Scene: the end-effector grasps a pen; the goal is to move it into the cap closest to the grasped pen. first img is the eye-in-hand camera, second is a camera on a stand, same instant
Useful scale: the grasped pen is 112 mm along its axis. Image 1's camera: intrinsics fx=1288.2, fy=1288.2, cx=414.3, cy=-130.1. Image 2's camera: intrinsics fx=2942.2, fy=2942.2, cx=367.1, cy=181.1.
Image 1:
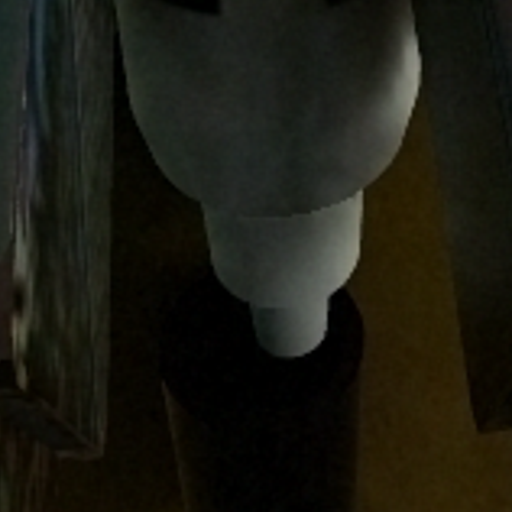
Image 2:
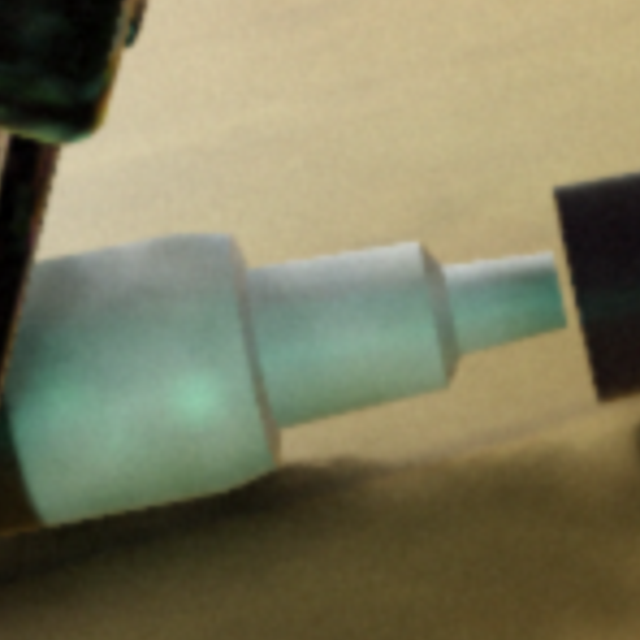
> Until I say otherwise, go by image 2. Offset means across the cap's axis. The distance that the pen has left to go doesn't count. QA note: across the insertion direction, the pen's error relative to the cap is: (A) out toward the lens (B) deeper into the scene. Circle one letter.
B
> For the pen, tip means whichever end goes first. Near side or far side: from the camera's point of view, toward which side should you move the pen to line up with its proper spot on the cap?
Near side
